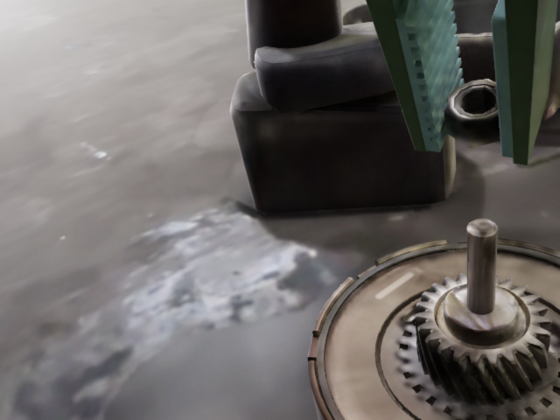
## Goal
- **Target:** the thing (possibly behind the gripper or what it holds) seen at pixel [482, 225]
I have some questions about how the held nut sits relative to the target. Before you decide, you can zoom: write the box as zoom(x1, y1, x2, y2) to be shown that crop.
zoom(320, 70, 560, 310)
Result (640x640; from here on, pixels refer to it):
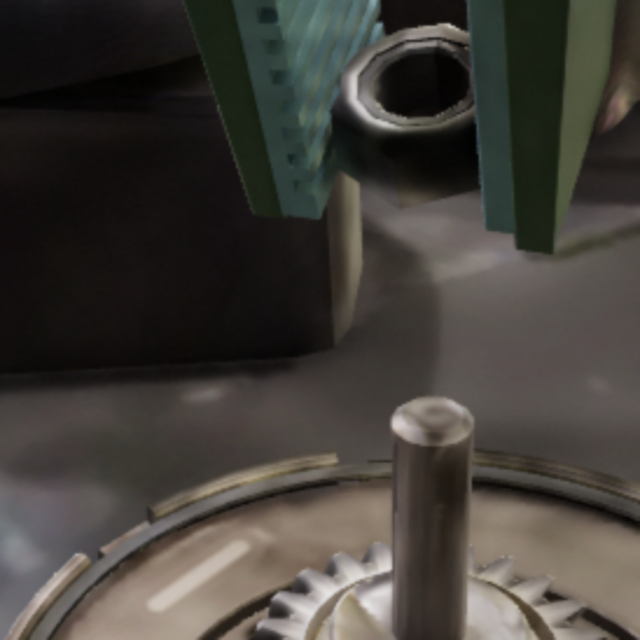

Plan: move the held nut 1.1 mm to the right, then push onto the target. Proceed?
No. Swing the held nut's tail end 4° to the right and 18° further from the camera, pivoting on its lower end. Then make that move, and push it straight on.
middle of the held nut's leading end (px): (426, 140)
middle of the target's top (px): (432, 414)
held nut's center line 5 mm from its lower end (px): (423, 105)
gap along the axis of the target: 35.5 mm
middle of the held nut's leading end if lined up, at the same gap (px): (437, 141)
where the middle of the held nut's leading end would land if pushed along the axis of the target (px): (422, 412)
